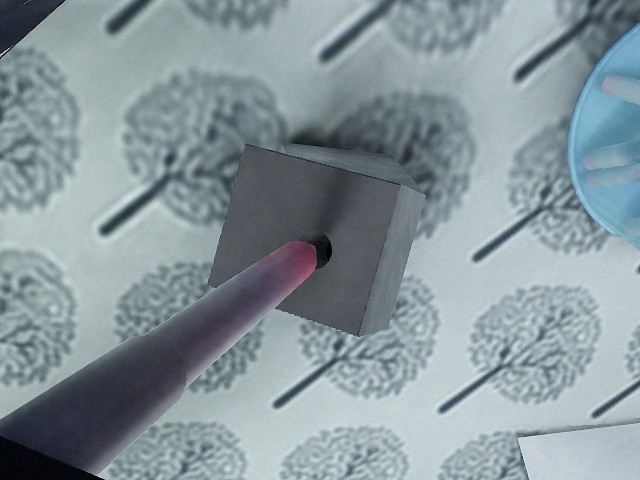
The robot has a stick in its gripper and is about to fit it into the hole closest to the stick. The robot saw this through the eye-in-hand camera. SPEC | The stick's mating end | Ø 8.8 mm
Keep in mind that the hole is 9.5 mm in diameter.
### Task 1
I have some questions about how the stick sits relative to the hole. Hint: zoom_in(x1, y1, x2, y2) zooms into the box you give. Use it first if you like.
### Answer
zoom_in(220, 200, 330, 310)
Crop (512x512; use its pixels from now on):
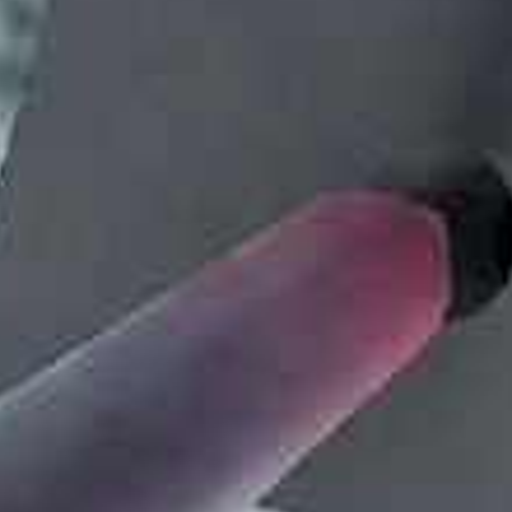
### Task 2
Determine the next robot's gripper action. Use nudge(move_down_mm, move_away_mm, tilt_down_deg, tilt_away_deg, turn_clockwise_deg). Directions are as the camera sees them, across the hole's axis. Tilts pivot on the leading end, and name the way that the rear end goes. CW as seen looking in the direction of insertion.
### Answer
nudge(0.3, -0.2, -10, 9, 0)
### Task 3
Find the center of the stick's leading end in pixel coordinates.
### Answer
(428, 227)
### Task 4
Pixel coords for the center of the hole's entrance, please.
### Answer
(435, 233)
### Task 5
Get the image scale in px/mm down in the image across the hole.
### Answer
19.1
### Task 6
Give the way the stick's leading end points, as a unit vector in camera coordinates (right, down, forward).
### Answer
[0.19, -0.14, 0.97]
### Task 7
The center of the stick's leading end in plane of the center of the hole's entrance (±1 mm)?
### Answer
Yes
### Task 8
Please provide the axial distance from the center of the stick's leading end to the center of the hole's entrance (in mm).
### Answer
0.6 mm
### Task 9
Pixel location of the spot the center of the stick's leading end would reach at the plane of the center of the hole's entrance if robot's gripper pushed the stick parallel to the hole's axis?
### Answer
(432, 228)
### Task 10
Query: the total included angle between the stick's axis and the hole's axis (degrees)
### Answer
13 degrees
